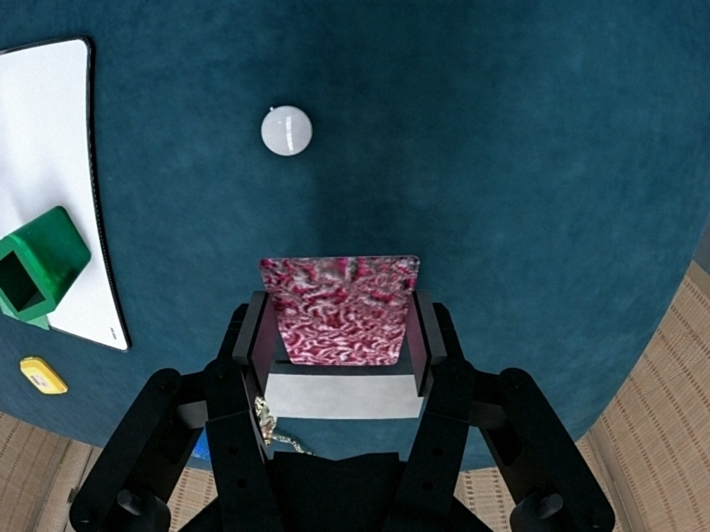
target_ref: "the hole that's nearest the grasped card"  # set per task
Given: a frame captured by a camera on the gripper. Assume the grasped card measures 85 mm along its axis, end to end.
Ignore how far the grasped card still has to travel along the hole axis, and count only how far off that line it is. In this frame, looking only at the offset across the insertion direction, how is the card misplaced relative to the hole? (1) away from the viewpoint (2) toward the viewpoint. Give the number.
2

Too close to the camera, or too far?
Too close.

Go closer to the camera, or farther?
Farther.

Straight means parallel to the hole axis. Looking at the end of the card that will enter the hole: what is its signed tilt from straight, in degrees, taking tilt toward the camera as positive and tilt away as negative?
-15.0°

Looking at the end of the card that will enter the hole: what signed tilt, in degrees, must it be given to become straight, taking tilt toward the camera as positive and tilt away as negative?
15.0°

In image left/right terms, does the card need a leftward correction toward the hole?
Yes

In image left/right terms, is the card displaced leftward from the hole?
No
